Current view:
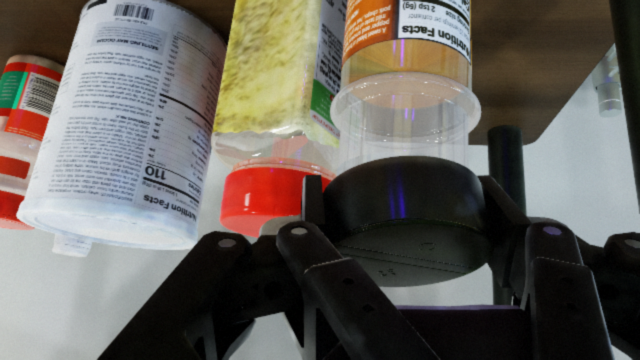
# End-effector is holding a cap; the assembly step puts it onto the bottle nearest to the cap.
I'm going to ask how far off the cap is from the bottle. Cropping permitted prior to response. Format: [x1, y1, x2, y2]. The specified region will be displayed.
[220, 30, 510, 320]
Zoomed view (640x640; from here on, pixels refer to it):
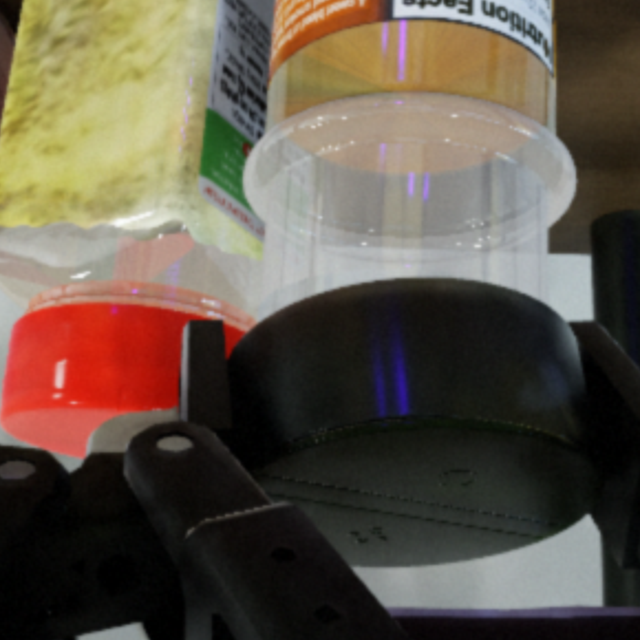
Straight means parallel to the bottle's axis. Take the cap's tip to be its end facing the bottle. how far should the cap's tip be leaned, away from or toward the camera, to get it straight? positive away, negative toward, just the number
-12°
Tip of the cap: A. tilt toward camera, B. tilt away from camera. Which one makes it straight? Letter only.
A
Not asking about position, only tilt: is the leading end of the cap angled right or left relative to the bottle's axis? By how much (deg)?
Left, 7°
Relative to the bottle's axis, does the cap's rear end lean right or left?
Right
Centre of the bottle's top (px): [404, 207]
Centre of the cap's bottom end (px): [396, 374]
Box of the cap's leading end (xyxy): [223, 275, 576, 447]
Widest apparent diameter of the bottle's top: 317 px
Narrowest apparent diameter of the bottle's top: 141 px
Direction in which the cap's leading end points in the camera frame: [0.00, -0.85, 0.52]
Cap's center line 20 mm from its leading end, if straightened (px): [392, 499]
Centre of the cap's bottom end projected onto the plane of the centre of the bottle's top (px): [402, 208]
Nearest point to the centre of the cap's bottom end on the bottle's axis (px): [399, 373]
